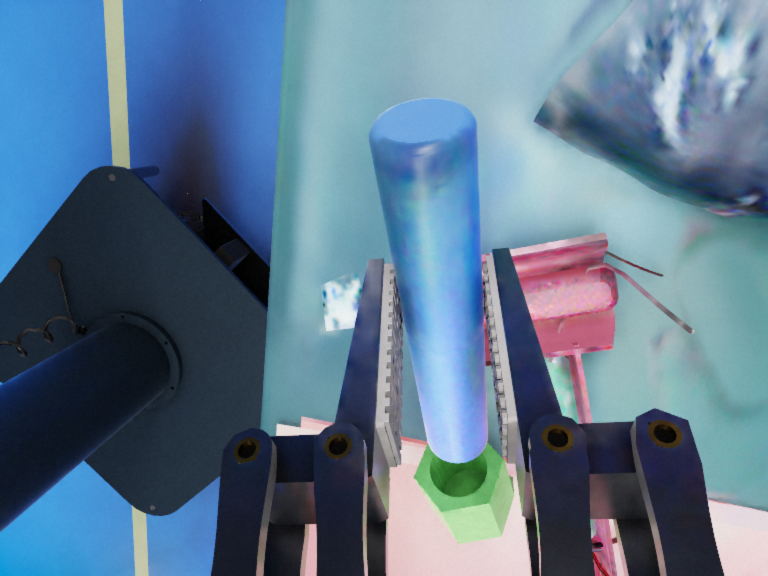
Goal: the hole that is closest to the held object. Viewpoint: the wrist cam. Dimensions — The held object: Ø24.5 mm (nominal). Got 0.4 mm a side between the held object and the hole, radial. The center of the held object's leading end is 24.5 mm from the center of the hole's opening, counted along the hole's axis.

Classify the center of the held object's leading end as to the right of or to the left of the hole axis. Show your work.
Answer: Leading end at [457, 437], hole at [458, 468]
Gap along the axis ≈ 24.5 mm
Pushed straight in, it lands at [467, 462]
Its miss has a component of 10.5 px right
Scale that way ≈ 2.27 px/mm
Offset = 10.5 / 2.27 = 4.6 mm
So: Right
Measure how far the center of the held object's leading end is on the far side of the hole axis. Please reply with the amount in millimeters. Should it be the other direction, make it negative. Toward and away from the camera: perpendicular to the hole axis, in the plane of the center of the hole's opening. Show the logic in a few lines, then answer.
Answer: Leading end at [457, 437], hole at [458, 468]
Gap along the axis ≈ 24.5 mm
Pushed straight in, it lands at [467, 462]
Its miss has a component of 1.6 px to the far side
Scale that way ≈ 2.18 px/mm
Offset = 1.6 / 2.18 = 0.7 mm
So: 0.7
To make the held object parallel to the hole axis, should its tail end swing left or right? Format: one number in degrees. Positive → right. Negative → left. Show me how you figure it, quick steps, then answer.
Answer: Leading end at [457, 437]
50 mm back along its center line: [448, 364]
If it were straight, that would be at [431, 371]
The difference has a component of 18.8 px right
At about 2.91 px/mm, that's 18.8 / 2.91 = 6.5 mm
Its tail end leans asin(6.5 / 50) = 7° that way, so its leading end points left
So: -7
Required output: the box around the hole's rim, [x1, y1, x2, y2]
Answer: [429, 441, 487, 497]
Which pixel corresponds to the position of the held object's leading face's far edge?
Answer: [447, 413]
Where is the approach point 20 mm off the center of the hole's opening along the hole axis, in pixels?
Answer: [449, 448]
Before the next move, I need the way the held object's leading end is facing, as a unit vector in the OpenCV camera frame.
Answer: [0.15, 0.70, 0.70]
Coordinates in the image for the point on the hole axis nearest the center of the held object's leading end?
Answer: [447, 443]
